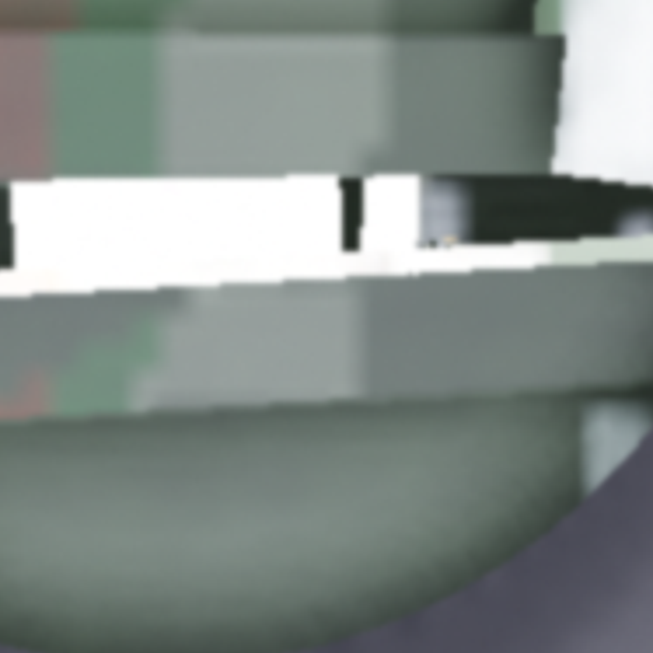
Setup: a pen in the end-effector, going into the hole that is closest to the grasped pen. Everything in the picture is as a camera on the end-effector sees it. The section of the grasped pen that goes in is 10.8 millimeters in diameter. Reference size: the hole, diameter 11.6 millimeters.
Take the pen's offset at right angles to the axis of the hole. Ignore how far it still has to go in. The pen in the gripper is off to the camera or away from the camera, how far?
To the camera, 4 mm.

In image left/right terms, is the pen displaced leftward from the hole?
Yes

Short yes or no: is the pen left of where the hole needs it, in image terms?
Yes

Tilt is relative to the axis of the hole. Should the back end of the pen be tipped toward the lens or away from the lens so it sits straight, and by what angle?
Away from the lens, 8°
